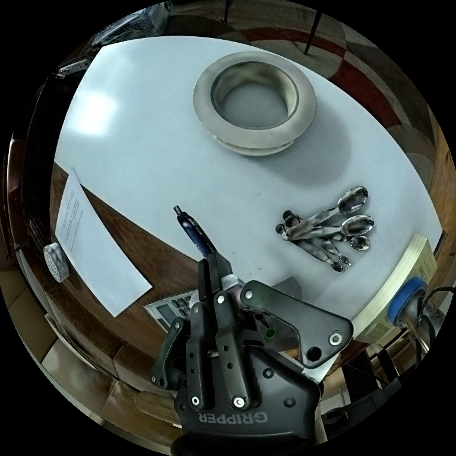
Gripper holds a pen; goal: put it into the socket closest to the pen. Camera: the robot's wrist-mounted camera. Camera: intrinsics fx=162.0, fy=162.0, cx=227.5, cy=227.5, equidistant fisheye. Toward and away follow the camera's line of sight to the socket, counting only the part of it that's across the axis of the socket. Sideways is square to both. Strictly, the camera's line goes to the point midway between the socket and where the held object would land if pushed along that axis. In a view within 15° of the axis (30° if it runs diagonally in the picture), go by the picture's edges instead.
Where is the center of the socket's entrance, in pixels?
(270, 333)
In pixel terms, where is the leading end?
(268, 327)
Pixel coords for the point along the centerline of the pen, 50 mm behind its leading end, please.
(240, 294)
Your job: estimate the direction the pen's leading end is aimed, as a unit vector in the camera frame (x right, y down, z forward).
[0.58, 0.81, 0.05]
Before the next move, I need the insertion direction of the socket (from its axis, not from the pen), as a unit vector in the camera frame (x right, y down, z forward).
[0.64, 0.75, 0.13]
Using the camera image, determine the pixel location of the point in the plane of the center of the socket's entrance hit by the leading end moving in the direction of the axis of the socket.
(268, 327)
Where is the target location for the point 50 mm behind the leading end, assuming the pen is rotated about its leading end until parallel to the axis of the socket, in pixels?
(237, 299)
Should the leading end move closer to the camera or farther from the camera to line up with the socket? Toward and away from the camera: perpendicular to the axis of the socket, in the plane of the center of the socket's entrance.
closer
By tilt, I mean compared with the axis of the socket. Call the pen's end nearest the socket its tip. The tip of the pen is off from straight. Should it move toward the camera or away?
away
